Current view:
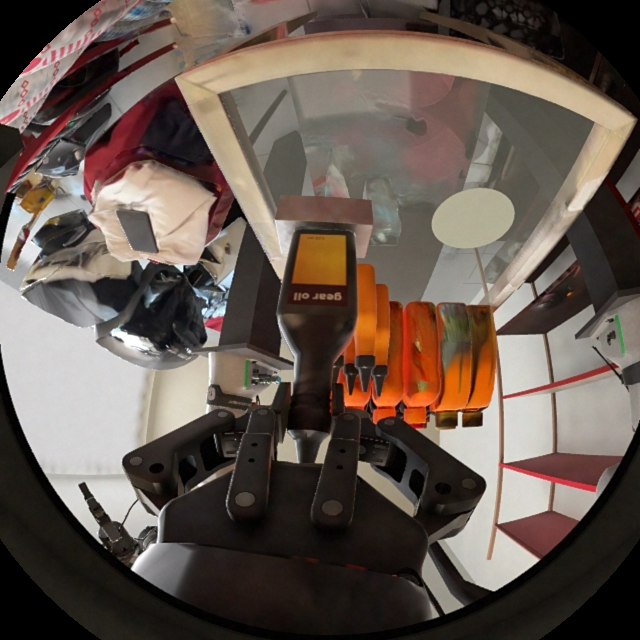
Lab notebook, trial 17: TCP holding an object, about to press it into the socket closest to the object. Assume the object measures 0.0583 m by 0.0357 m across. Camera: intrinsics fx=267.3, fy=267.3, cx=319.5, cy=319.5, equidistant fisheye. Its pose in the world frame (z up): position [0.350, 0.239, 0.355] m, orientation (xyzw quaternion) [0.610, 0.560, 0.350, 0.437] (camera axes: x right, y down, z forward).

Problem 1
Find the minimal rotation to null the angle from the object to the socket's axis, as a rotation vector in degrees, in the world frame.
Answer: [2, 13, 0]

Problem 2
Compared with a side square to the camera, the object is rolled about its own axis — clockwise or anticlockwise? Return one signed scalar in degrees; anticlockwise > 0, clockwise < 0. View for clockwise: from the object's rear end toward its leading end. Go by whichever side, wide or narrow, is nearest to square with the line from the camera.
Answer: 4

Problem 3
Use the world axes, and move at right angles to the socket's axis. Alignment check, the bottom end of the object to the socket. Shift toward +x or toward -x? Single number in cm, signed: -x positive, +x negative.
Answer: 0.0

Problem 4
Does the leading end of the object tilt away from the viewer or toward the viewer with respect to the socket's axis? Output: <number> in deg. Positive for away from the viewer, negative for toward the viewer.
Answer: 13

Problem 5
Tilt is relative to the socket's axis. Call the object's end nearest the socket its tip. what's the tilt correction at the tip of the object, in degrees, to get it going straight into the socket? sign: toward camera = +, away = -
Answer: +13°
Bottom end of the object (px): [323, 242]
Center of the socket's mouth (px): [323, 239]
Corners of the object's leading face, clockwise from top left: [293, 228], [354, 229], [351, 256], [295, 254]
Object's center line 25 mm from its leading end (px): [322, 260]
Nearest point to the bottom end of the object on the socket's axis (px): [323, 242]
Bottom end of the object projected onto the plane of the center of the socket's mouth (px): [323, 239]
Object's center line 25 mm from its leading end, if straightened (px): [322, 264]
